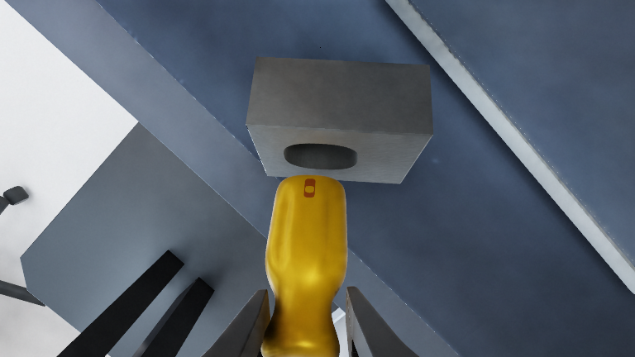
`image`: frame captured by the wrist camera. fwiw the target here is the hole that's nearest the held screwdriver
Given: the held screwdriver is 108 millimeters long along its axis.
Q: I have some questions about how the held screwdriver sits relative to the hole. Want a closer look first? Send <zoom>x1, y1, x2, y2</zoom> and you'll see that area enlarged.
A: <zoom>140, 17, 480, 357</zoom>
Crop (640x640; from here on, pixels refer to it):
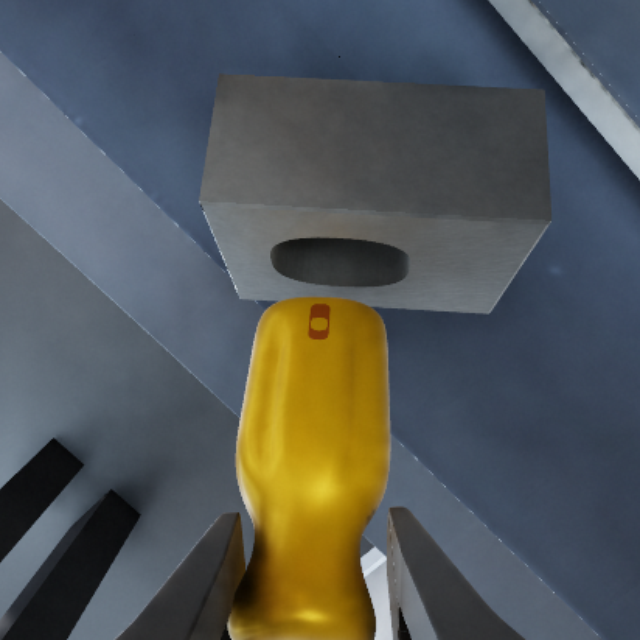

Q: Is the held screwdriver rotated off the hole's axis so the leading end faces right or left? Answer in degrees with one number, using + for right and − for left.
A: 0

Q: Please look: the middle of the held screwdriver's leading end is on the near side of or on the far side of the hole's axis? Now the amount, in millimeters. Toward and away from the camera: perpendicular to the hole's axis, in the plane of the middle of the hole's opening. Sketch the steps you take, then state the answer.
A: Leading end at x=322, y=325, hole at x=340, y=264
Gap along the axis ≈ 10.2 mm
Pushed straight in, it lands at x=326, y=280
Its miss has a component of 17.2 px to the far side
Scale that way ≈ 1.84 px/mm
Offset = 17.2 / 1.84 = 9.3 mm
Answer: Far side, 9.3 mm

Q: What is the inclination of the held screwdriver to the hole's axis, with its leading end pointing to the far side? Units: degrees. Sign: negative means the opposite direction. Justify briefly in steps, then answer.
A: If it were straight, the held screwdriver would be seen about 72° from end-on
It's seen about 49° from end-on
Its tail end leans 72 - 49 = 23° to the near side, so its leading end points to the far side
Answer: 23

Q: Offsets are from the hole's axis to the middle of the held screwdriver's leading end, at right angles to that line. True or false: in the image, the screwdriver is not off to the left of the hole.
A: False

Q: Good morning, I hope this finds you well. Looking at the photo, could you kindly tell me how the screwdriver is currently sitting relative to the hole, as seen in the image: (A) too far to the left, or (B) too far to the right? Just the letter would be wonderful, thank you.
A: A

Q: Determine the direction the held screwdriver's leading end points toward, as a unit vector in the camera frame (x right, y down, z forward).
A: [0.04, -0.73, 0.68]

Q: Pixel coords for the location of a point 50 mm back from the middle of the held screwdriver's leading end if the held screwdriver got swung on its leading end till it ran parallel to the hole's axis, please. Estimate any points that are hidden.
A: x=303, y=582
